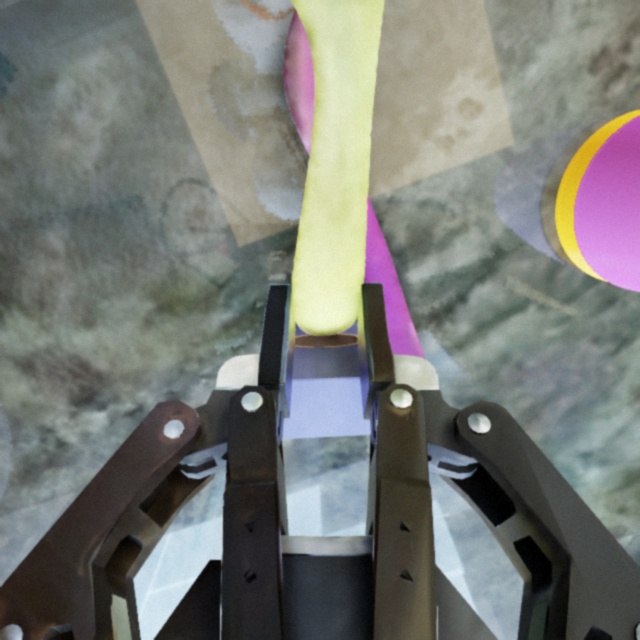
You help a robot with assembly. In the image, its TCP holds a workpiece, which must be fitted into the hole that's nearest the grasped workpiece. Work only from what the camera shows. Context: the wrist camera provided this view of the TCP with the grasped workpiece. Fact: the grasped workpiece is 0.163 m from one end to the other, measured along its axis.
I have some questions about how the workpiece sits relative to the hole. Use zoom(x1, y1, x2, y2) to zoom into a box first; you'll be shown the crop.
zoom(170, 100, 500, 430)
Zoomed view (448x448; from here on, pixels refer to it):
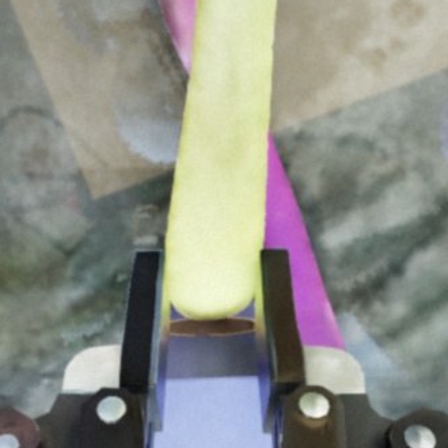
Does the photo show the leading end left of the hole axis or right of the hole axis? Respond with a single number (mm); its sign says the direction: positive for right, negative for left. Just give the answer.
-0.2
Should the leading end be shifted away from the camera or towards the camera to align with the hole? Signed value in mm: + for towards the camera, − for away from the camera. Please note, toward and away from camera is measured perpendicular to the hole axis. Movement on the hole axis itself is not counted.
-0.1
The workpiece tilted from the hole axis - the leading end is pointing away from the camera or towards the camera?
Away
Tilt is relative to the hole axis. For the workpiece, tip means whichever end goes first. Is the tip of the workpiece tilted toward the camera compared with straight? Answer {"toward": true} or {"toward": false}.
{"toward": false}
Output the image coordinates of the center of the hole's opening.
(210, 326)
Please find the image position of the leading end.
(210, 317)
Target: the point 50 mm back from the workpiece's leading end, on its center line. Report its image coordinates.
(218, 170)
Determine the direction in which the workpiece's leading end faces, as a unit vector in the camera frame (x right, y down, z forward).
[-0.02, 0.61, 0.79]
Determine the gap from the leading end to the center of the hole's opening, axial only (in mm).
3.4 mm
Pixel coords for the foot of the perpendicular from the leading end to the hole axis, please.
(211, 317)
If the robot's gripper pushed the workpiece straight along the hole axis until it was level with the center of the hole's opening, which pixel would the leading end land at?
(209, 326)
